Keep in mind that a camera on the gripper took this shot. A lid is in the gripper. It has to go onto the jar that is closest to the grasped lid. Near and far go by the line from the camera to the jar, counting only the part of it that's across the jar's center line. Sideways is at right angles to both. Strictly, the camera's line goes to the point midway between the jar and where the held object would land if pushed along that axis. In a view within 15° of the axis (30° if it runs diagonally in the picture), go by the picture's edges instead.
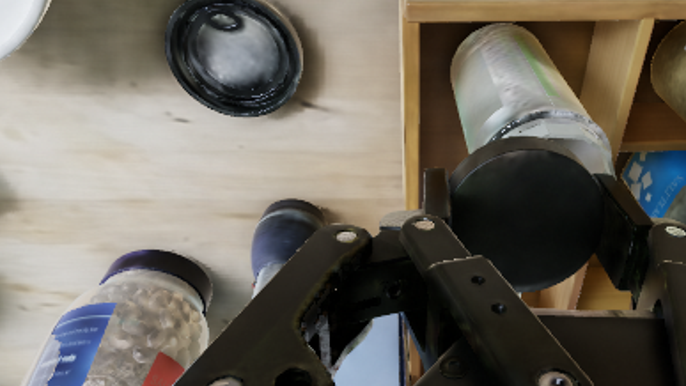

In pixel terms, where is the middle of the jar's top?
(550, 190)
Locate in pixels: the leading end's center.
(517, 208)
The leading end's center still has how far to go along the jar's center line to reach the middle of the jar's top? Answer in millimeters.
6 mm
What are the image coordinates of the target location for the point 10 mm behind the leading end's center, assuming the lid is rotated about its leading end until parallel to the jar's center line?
(524, 228)
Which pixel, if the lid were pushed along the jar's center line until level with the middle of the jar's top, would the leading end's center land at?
(513, 197)
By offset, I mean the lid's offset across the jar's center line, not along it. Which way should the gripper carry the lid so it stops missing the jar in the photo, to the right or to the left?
It should carry it to the right.
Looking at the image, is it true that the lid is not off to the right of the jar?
Yes
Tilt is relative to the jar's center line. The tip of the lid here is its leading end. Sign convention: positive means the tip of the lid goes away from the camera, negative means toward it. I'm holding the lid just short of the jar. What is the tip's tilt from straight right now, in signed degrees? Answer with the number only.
12
